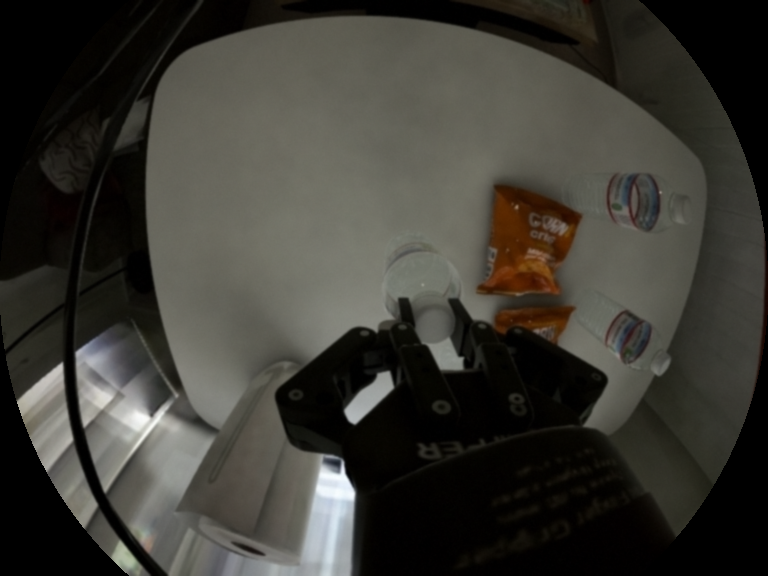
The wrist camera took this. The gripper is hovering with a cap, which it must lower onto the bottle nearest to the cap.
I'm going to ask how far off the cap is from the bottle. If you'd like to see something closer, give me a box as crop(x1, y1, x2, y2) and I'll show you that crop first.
crop(380, 260, 480, 360)
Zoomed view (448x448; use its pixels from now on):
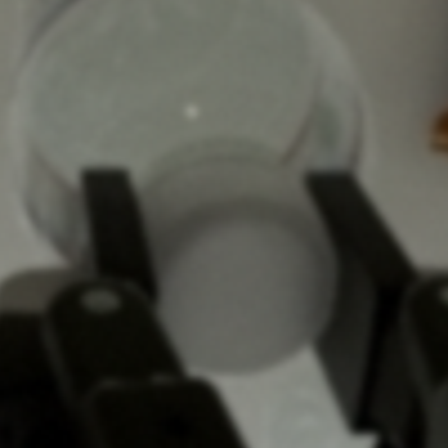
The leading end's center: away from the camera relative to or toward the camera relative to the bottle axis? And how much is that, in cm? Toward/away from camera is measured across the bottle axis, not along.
0.20 cm toward
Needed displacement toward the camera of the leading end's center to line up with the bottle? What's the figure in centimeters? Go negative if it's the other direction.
-0.20
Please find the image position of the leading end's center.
(220, 242)
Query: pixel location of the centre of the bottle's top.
(219, 235)
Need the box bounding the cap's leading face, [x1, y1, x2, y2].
[119, 150, 318, 327]
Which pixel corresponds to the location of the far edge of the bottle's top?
(245, 319)
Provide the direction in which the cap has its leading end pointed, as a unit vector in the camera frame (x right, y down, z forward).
[0.00, -0.36, 0.93]
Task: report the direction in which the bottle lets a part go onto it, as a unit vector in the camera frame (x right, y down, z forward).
[0.02, -0.34, 0.94]
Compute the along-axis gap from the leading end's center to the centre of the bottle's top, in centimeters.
0.62
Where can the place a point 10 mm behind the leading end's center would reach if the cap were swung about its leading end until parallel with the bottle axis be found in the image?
(230, 274)
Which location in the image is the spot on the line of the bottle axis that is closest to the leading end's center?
(225, 254)
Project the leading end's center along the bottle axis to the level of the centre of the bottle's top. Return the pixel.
(214, 224)
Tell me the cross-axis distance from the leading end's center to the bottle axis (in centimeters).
0.20
